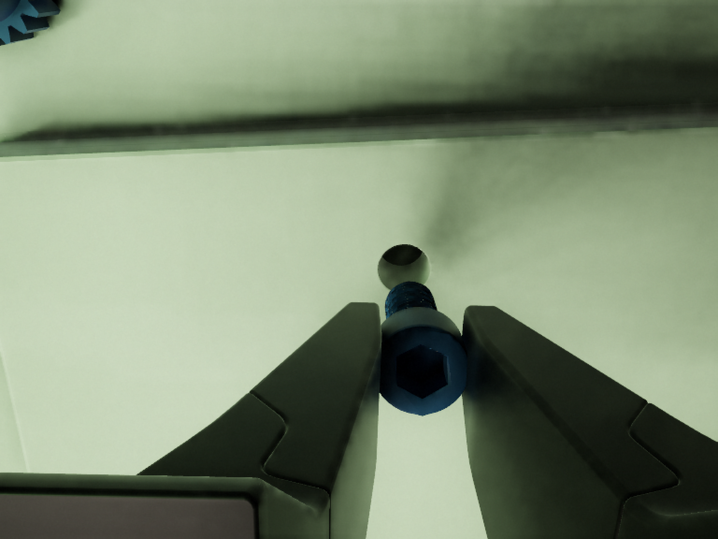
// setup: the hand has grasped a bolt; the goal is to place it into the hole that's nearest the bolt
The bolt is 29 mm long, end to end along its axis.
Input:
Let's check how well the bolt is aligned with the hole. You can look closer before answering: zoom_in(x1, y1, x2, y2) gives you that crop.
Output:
zoom_in(310, 210, 520, 420)
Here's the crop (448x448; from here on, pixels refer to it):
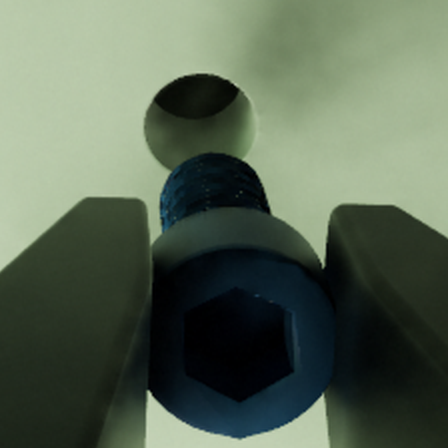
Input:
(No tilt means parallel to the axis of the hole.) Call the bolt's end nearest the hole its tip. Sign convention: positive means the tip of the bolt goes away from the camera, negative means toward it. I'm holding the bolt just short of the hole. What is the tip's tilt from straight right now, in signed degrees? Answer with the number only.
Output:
5
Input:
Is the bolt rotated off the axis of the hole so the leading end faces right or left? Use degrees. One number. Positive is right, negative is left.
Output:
-1
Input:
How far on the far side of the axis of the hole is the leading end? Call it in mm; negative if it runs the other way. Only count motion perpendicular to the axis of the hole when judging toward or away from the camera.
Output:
2
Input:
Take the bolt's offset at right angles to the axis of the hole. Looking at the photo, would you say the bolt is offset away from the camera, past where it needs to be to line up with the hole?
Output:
Yes
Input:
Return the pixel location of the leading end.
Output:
(212, 201)
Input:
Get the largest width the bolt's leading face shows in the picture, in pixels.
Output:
107 px
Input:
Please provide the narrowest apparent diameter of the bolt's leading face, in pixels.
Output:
100 px
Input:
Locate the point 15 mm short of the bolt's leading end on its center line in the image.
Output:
(223, 269)
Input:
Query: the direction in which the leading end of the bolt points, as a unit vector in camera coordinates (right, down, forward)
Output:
[0.01, -0.27, 0.96]
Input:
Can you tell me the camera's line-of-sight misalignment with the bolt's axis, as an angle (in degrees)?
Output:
18°
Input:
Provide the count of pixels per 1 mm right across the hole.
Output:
12.2
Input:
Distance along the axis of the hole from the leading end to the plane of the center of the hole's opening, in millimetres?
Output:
10 mm
